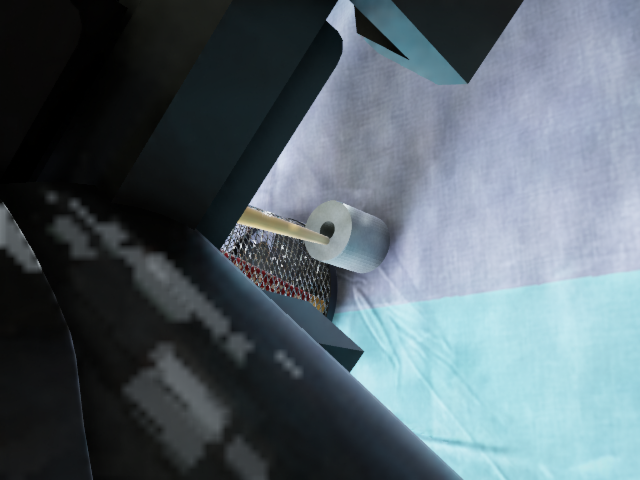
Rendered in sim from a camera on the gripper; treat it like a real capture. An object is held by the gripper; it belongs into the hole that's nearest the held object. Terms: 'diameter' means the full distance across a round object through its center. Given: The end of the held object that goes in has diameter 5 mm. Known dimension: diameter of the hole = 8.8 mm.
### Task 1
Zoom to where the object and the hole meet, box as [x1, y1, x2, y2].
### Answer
[260, 170, 360, 270]
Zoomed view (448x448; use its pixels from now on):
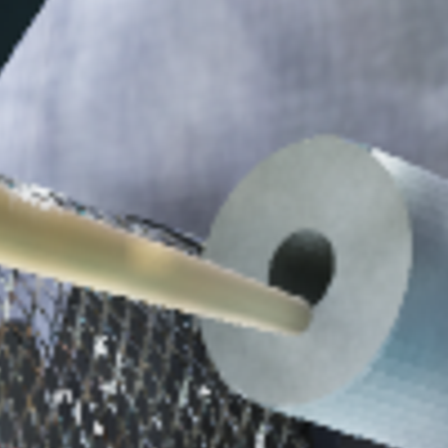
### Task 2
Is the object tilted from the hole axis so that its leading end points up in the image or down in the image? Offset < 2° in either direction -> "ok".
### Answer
ok
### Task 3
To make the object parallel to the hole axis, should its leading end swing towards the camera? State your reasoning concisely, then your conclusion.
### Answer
Leading end at (298, 318)
30 mm back along its center line: (159, 275)
If it were straight, that would be at (94, 247)
The difference has a component of 62.4 px towards the camera
At about 7.71 px/mm, that's 62.4 / 7.71 = 8.1 mm
Its tail end leans asin(8.1 / 30) = 16° that way, so its leading end points away from the camera
Answer: yes
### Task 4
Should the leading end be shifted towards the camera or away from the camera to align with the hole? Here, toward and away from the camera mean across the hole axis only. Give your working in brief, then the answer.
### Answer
Leading end at (298, 318), hole at (301, 271)
Gap along the axis ≈ 4.9 mm
Pushed straight in, it lands at (329, 328)
Its miss has a component of 45.7 px towards the camera
Scale that way ≈ 7.38 px/mm
Offset = 45.7 / 7.38 = 6.2 mm
Answer: away
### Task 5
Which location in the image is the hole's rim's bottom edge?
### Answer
(286, 312)
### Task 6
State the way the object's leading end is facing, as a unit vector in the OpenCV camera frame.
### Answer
[0.43, 0.13, 0.89]
